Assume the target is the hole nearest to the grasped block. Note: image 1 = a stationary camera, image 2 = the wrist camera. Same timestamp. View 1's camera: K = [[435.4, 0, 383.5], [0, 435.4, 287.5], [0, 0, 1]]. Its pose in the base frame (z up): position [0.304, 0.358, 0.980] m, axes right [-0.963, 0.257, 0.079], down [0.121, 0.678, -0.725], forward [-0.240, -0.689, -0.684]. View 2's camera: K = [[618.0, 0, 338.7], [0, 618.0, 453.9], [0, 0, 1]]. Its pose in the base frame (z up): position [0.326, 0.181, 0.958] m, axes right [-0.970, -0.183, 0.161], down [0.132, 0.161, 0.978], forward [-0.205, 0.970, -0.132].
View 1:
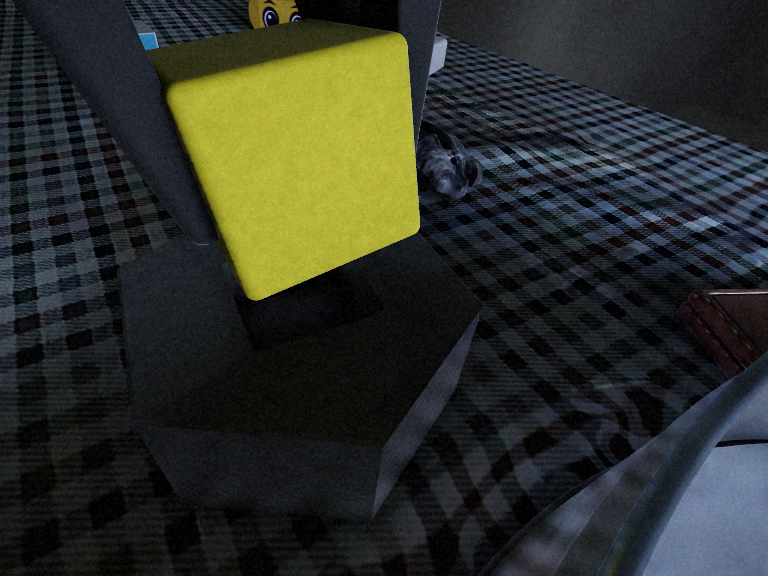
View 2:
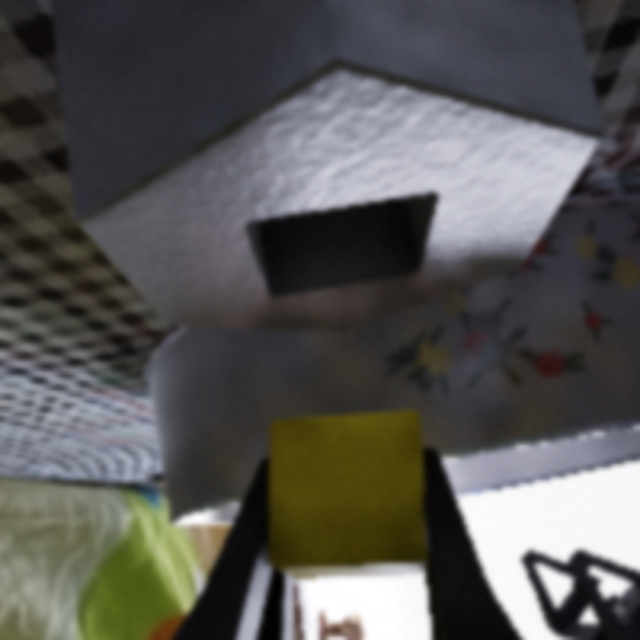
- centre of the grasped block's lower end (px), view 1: [306, 229]
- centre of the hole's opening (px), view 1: [300, 285]
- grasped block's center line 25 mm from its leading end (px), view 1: [264, 59]
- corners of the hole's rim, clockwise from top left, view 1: [221, 262], [336, 236], [386, 310], [253, 352]
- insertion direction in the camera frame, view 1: [-0.08, 0.72, 0.68]
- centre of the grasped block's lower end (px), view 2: [350, 435]
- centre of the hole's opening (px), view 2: [343, 251]
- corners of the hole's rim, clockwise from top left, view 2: [243, 222], [440, 190], [419, 273], [269, 298]
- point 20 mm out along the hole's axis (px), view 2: [362, 360]
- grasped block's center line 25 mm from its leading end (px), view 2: [354, 561]
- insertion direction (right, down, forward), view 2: [-0.16, -0.98, 0.13]
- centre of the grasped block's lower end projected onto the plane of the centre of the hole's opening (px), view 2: [326, 294]
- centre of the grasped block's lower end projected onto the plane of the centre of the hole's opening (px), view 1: [312, 345]
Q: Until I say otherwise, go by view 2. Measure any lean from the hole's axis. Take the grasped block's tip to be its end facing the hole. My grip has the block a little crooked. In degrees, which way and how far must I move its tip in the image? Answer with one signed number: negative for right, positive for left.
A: 7°
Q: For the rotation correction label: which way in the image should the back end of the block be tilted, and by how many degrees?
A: Right, 7°
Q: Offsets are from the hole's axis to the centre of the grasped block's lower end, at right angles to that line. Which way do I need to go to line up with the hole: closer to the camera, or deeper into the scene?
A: Closer to the camera.
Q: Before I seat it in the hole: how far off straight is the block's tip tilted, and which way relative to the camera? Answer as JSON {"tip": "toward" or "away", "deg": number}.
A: {"tip": "away", "deg": 9}
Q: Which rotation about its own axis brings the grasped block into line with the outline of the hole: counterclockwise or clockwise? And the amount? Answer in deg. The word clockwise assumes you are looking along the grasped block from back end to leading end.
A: clockwise, 5°
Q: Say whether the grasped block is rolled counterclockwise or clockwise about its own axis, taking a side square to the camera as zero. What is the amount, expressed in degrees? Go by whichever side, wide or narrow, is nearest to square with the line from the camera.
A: counterclockwise, 5°
